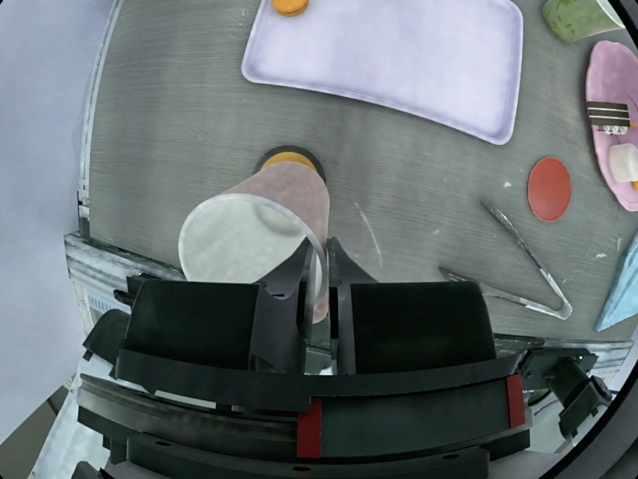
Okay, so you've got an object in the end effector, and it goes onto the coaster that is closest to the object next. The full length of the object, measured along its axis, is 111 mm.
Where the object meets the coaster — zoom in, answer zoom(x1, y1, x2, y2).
zoom(170, 120, 370, 320)
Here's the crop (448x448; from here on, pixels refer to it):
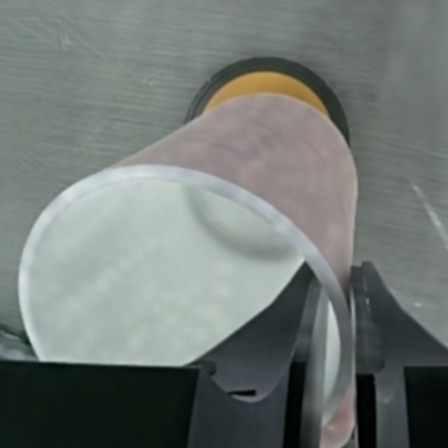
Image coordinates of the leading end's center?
(269, 176)
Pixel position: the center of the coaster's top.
(263, 142)
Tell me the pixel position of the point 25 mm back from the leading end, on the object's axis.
(254, 200)
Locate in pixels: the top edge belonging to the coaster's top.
(262, 55)
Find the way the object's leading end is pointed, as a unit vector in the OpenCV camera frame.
[0.11, -0.47, 0.87]
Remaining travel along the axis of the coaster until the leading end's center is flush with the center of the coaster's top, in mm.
Hard to tell when looking along the axis: about 34 to 65 mm. A look from the side would settle it.
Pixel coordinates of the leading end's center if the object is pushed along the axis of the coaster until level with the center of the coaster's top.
(295, 162)
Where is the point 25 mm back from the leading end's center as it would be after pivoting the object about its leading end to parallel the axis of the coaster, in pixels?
(253, 185)
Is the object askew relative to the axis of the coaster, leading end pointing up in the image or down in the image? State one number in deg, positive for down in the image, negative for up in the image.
-13
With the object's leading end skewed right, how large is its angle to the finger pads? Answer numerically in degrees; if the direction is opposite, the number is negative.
5
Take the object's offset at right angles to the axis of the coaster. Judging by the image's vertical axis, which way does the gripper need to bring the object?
Up
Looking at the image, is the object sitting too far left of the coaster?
No
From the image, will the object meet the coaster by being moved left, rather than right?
Yes
